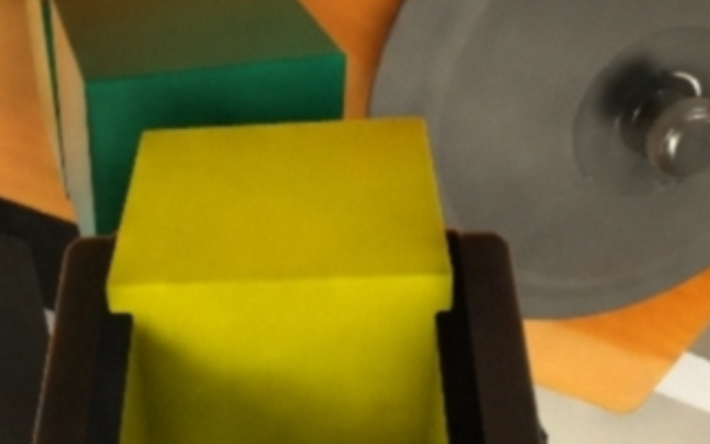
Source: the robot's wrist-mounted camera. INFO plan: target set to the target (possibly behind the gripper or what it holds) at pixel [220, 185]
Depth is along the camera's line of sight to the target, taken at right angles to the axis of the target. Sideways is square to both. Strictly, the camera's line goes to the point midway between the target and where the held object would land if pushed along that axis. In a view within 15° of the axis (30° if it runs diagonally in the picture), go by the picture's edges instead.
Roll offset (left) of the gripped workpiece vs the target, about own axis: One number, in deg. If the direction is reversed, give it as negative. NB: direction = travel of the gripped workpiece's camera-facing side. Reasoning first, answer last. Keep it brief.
Across its leading end, its midline runs from x=156, y=248 to x=421, y=239
Matched to the target, that would run from x=156, y=239 to x=421, y=247
So it's rolled about 4° left
Answer: 4

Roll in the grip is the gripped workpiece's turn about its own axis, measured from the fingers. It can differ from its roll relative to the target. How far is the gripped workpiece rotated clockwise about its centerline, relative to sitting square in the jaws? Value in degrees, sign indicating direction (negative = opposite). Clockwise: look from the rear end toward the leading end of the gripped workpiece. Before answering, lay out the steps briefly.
Across its leading end, its midline runs from x=156, y=248 to x=421, y=239
Square in the fingers, that would run from x=156, y=246 to x=421, y=241
So it's rolled about 1° counterclockwise
Answer: -1

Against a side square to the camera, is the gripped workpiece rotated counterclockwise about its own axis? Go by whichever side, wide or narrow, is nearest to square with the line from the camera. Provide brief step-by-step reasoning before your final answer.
Across its leading end, its midline runs from x=156, y=248 to x=421, y=239
Square to the camera, that would run from x=156, y=241 to x=421, y=245
So it's rolled about 3° counterclockwise
Answer: yes

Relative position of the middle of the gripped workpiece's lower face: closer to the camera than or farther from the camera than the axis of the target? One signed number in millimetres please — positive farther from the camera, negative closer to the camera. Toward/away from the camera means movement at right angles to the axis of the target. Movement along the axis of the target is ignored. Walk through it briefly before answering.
Leading end at x=287, y=243, target at x=220, y=185
Gap along the axis ≈ 10.4 mm
Pushed straight on, it lands at x=261, y=197
Its miss has a component of 30.3 px farther from the camera
Scale that way ≈ 7.27 px/mm
Offset = 30.3 / 7.27 = 4.2 mm
Answer: 4.2

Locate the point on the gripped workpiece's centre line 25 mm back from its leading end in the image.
x=285, y=390

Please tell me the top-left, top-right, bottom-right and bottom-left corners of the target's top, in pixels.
x=83, y=82, x=350, y=52, x=336, y=274, x=99, y=308

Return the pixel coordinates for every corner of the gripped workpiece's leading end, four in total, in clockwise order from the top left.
x=141, y=128, x=424, y=115, x=419, y=347, x=170, y=354

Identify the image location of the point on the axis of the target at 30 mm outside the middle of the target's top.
x=298, y=337

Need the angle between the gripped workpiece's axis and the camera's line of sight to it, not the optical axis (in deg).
33°

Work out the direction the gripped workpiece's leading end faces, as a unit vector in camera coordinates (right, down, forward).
[0.07, -0.56, 0.83]

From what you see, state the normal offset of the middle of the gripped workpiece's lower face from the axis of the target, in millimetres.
5.5 mm
